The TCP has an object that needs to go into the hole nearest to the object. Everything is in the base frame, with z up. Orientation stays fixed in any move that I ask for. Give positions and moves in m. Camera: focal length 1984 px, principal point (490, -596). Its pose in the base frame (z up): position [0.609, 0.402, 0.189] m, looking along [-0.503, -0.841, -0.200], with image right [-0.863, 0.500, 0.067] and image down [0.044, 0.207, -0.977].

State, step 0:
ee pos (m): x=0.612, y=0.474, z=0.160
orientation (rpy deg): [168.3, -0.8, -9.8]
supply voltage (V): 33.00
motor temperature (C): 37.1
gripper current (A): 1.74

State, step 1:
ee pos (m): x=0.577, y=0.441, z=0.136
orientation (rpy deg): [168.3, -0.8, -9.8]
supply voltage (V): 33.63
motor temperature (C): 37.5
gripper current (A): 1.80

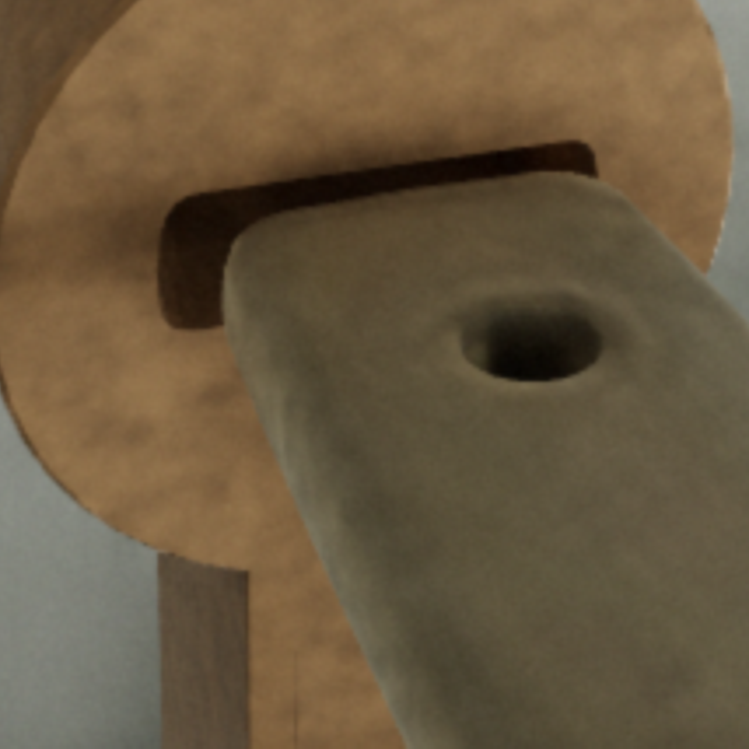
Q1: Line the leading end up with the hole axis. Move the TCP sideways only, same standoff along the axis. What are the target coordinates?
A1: x=0.577, y=0.441, z=0.133
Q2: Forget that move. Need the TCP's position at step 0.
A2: x=0.612, y=0.474, z=0.160
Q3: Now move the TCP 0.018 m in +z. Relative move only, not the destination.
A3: x=0.000, y=0.000, z=0.018
